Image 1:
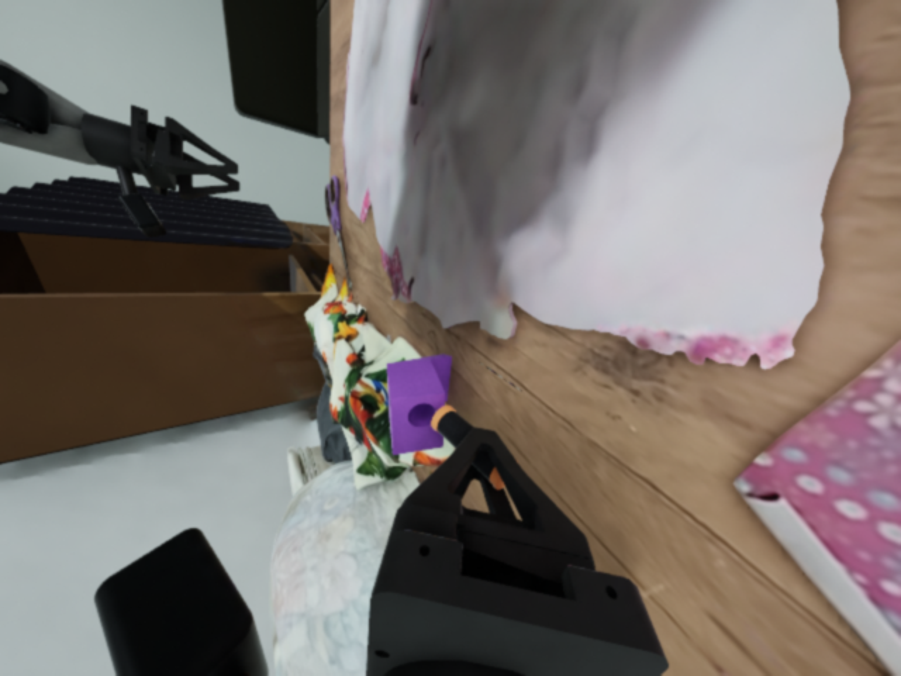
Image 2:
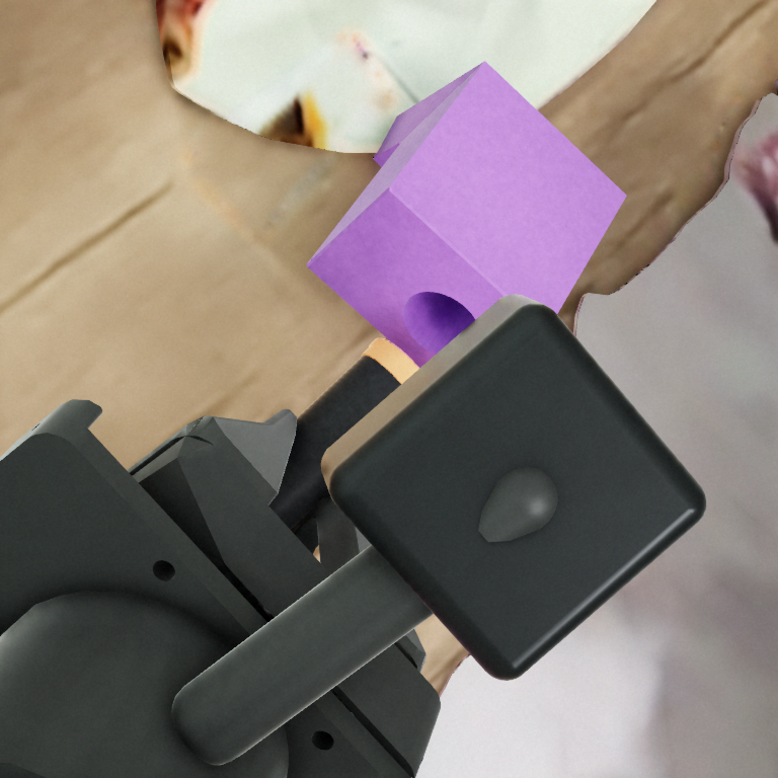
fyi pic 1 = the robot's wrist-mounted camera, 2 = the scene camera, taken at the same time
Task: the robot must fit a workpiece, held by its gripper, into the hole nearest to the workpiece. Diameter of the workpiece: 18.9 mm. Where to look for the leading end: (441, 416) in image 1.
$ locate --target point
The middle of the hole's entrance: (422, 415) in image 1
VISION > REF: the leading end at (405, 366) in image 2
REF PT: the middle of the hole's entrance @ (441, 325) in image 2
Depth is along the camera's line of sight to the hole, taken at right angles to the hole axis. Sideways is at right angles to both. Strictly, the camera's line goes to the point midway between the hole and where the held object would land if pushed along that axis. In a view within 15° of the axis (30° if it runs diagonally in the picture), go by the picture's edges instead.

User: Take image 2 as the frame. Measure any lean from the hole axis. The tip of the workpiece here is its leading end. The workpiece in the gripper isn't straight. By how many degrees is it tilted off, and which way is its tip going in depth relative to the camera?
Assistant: 25.8°, tip toward the camera
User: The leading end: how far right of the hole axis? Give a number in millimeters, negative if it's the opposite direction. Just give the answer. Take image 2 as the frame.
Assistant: -1.7
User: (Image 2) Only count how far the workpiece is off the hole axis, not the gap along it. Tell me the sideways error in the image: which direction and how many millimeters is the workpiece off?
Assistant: Left, 1.7 mm
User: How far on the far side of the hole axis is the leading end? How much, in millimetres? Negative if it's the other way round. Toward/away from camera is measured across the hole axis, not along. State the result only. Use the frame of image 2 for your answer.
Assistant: +12.4
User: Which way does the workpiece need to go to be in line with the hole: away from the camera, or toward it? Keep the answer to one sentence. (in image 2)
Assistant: It needs to go toward the camera.
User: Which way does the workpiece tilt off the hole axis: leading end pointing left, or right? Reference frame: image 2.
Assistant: Right
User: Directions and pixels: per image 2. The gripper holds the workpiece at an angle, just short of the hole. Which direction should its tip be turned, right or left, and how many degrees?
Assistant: Left, 12.5 degrees
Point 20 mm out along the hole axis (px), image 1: (427, 434)
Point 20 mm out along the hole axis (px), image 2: (404, 381)
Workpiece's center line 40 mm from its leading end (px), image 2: (282, 484)
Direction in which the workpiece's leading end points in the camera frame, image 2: [0.70, -0.67, 0.23]
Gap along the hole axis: 5.6 mm
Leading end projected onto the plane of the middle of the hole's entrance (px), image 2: (415, 351)
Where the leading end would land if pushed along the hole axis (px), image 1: (439, 411)
